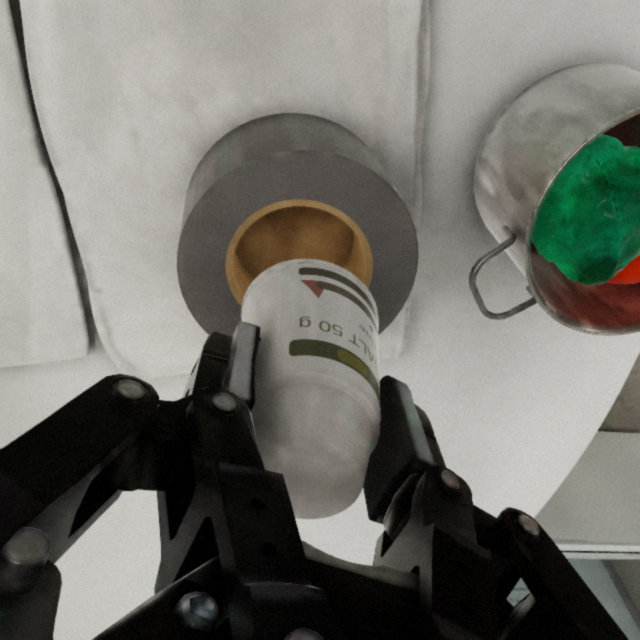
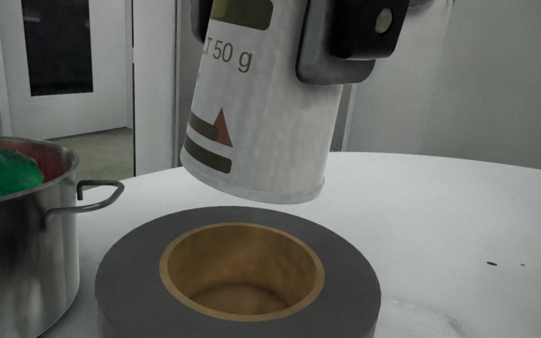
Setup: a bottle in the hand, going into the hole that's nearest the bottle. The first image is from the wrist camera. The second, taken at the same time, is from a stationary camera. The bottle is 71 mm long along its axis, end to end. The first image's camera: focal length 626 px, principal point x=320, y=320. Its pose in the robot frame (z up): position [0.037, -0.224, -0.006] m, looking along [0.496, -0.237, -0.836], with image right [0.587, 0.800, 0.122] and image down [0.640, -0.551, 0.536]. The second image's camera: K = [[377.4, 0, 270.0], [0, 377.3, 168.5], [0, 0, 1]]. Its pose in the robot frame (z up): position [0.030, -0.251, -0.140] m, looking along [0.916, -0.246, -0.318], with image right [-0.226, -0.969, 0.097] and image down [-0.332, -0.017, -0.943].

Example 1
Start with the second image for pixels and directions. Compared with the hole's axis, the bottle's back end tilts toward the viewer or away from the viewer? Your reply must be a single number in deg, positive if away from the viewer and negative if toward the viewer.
-1
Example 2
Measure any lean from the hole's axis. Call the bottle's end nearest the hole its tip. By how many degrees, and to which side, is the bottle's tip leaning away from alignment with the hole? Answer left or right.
8 degrees, left
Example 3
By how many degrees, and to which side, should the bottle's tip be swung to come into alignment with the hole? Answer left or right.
8 degrees, right
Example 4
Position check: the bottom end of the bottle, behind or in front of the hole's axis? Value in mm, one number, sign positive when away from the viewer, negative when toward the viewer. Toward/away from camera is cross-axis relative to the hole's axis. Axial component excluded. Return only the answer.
+1.0
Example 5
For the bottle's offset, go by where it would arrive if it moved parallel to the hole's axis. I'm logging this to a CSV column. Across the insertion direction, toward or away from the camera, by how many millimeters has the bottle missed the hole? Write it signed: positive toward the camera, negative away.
-1.0
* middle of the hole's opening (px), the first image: x=300, y=270
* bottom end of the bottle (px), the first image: x=310, y=318
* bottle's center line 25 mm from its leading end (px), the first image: x=308, y=367
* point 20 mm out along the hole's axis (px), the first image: x=306, y=297
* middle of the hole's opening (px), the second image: x=243, y=261
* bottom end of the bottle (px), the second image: x=252, y=169
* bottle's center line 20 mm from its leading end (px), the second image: x=267, y=105
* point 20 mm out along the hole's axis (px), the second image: x=248, y=206
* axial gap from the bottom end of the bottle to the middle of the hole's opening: 31.9 mm
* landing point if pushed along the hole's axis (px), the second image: x=244, y=260
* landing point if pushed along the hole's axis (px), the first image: x=300, y=272
